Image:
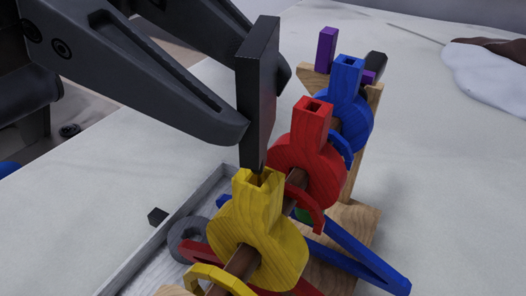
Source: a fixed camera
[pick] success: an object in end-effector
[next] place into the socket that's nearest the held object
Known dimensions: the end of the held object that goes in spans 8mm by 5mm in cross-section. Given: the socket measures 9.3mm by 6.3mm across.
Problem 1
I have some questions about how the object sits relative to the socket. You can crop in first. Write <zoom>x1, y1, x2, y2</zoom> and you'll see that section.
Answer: <zoom>210, 90, 330, 210</zoom>
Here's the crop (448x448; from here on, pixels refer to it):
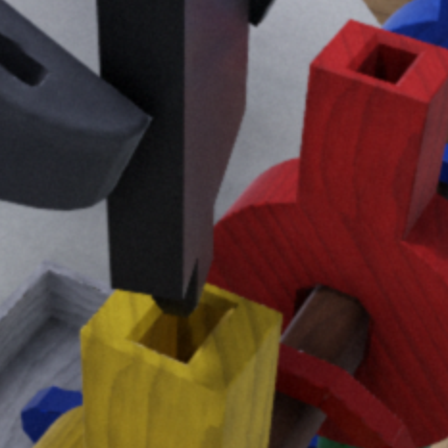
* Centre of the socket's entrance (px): [182, 321]
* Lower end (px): [182, 297]
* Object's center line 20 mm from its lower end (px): [183, 155]
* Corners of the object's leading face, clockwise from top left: [172, 272], [207, 278], [193, 323], [156, 317]
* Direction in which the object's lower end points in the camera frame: [-0.01, 0.74, 0.67]
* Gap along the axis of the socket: 3.2 mm
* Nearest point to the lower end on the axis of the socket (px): [183, 300]
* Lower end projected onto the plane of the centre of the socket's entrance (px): [181, 318]

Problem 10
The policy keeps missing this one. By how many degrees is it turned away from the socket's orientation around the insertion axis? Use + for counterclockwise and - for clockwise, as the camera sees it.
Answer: 16.0°

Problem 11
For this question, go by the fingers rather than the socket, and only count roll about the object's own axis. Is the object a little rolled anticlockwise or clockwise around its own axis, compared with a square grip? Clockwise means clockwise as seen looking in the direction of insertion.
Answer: Anticlockwise

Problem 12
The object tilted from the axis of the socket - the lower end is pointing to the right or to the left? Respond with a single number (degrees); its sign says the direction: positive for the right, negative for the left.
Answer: 1.3
